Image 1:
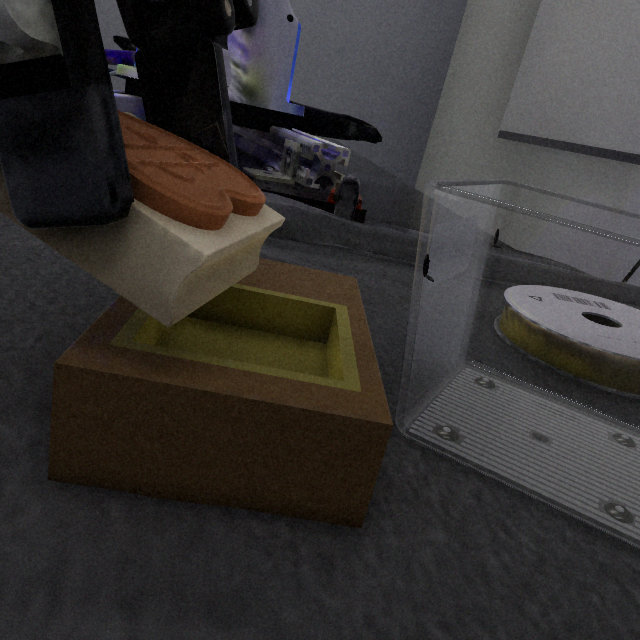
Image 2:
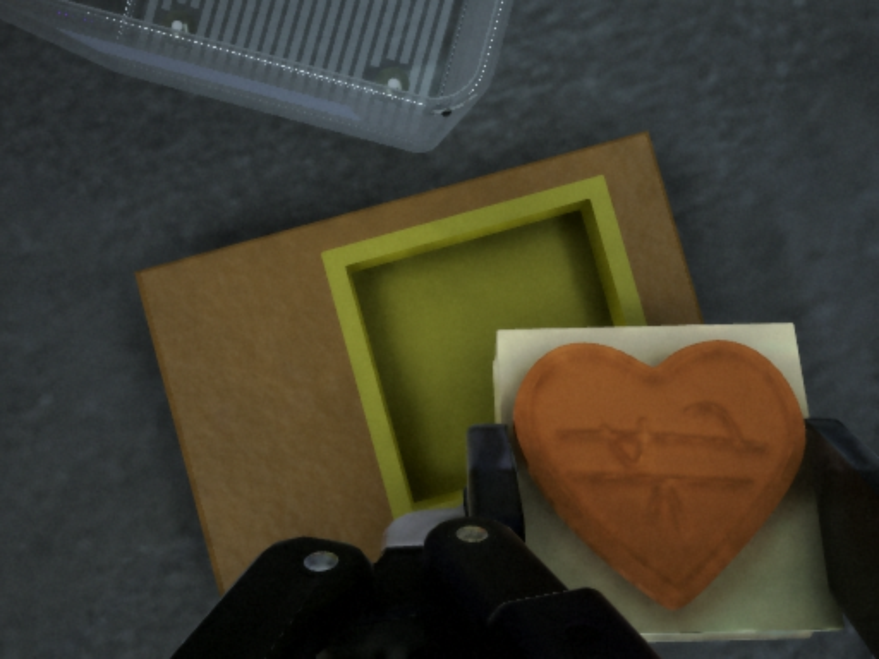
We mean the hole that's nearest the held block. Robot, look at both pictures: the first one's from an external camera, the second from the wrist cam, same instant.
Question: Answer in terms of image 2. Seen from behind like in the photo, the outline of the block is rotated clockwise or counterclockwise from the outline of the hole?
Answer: clockwise

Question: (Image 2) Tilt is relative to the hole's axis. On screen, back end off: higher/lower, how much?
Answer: Higher, 19°

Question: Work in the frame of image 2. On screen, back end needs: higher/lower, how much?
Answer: Lower, 19°

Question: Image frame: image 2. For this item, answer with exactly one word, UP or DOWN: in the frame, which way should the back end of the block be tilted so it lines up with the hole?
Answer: DOWN

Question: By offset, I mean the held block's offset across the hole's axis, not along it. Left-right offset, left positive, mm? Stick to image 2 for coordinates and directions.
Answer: -23.4 mm

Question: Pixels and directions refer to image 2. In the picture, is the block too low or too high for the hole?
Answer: It's too low in the picture.

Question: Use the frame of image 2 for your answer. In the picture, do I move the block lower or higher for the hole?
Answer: Move it higher in the picture.
